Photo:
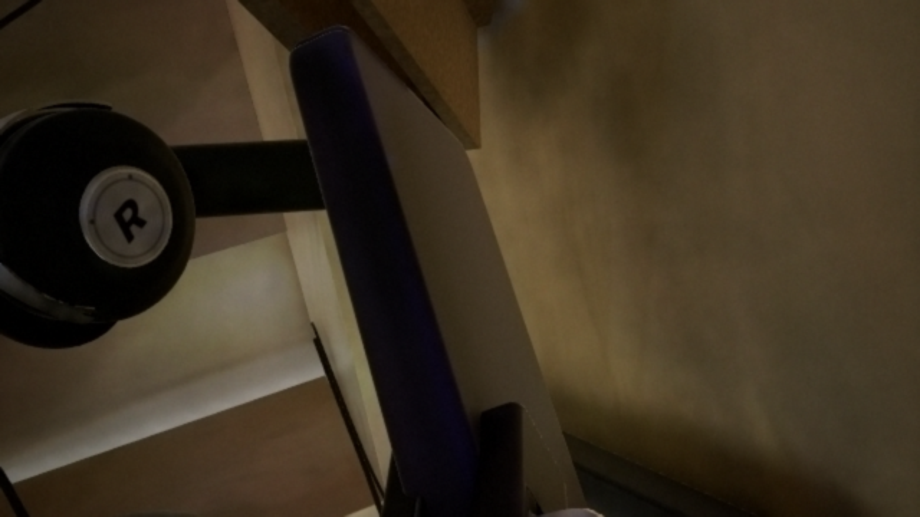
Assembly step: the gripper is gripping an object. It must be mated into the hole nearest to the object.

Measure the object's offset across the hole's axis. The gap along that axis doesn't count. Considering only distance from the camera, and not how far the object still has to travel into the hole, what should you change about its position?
Move it farther from the camera
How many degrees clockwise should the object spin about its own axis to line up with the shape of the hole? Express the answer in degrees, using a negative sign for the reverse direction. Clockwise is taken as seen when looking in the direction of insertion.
+1
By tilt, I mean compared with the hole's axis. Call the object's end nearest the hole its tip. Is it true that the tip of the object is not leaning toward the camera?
Yes
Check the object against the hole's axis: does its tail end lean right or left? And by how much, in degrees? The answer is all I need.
16° right
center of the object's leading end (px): x=389, y=97
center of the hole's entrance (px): x=377, y=74
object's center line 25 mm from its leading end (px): x=421, y=198
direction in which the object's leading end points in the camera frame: [-0.30, -0.92, 0.25]
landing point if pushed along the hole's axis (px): x=388, y=25
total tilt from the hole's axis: 16°
